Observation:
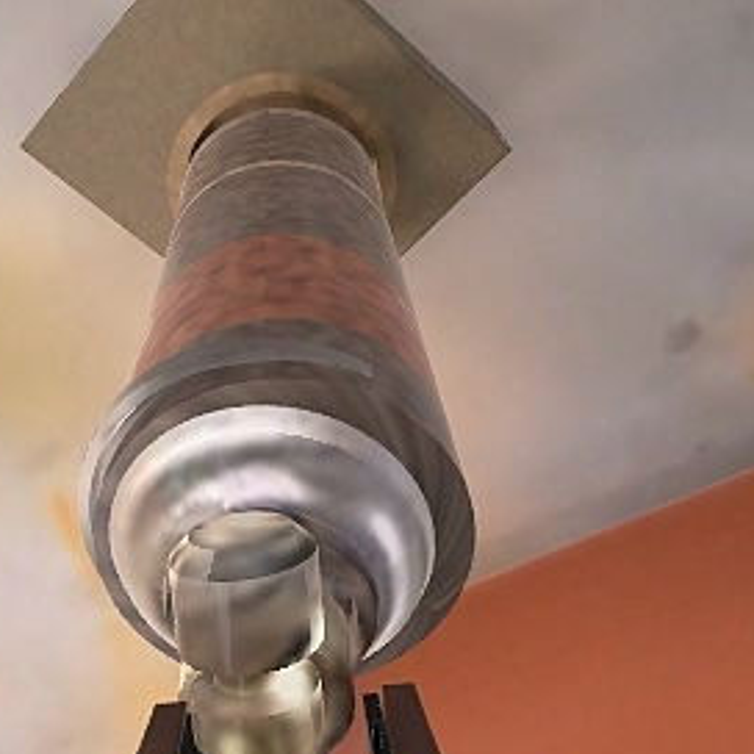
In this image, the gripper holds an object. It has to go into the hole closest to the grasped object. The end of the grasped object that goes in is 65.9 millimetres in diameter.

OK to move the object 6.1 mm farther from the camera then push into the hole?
No. Tilt the object's tail end 2° farther from the camera, pivoting on its leading end. Then make that move, and guide it straight in.
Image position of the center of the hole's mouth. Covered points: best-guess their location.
(281, 185)
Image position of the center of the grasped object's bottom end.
(280, 205)
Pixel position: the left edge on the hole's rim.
(185, 186)
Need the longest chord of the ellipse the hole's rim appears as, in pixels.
193
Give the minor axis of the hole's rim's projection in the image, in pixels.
180
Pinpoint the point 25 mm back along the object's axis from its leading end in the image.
(281, 233)
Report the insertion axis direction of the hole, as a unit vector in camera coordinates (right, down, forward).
[0.01, -0.42, 0.91]
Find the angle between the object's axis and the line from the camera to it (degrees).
20
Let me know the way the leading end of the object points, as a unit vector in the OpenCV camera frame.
[0.01, -0.39, 0.92]
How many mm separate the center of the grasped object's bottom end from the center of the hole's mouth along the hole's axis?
Unclear from this far: probably 17 to 54 mm. A closer look would help.
